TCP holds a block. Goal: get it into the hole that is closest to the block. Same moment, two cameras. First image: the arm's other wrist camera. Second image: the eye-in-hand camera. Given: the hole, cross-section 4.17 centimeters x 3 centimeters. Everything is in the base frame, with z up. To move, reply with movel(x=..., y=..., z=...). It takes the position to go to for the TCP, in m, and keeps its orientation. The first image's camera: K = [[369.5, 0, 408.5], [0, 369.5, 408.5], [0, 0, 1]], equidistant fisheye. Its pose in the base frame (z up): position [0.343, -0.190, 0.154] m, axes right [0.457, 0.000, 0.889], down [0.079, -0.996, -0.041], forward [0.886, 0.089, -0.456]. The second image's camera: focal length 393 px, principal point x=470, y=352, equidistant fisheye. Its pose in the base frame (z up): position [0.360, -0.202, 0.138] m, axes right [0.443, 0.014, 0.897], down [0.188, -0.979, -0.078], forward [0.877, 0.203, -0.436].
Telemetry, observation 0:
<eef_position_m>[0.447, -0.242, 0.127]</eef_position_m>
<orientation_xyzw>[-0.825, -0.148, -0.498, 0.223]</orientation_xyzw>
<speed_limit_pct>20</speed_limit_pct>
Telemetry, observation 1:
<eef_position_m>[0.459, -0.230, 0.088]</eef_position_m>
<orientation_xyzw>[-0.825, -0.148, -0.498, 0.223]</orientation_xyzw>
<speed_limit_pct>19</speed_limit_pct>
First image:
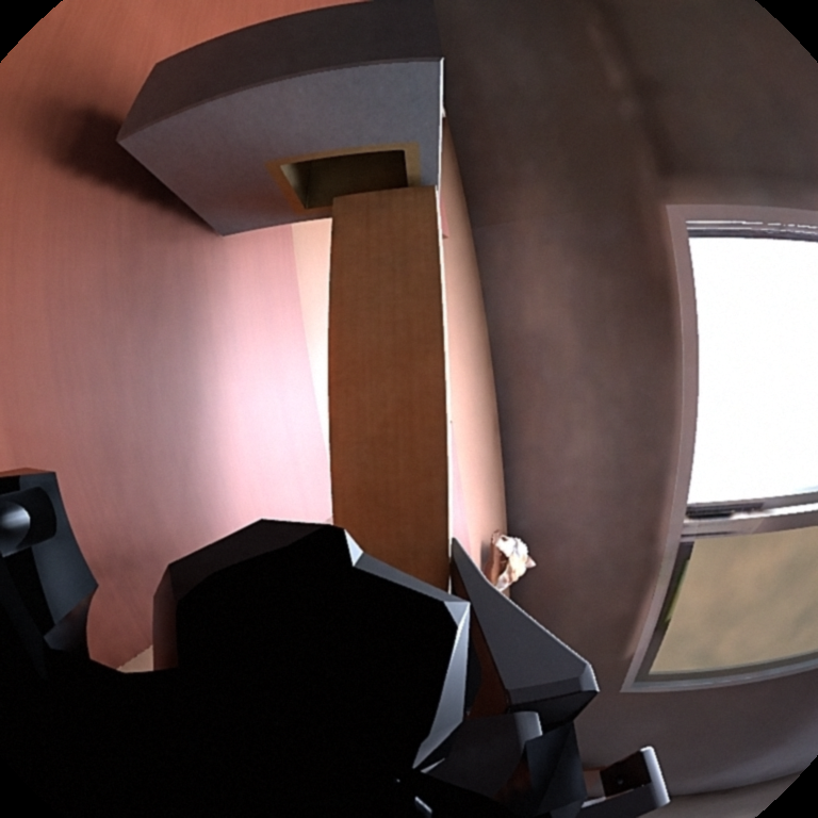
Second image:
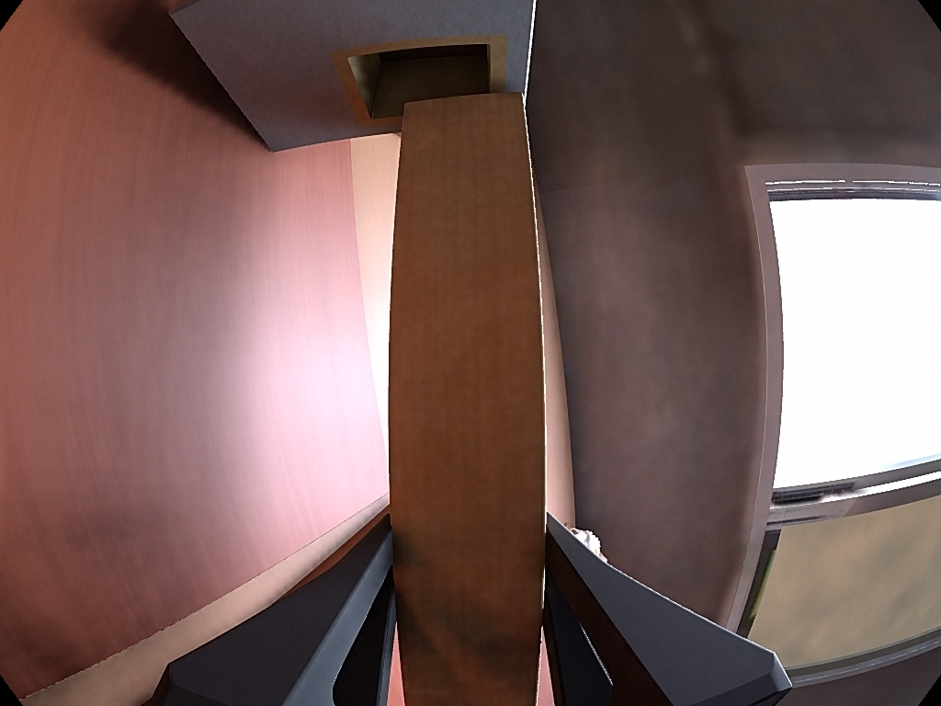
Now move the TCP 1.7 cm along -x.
movel(x=0.442, y=-0.230, z=0.088)

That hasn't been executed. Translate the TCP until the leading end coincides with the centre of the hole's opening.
movel(x=0.437, y=-0.230, z=0.084)

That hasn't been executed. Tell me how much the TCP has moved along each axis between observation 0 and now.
[0.012, 0.012, -0.039]
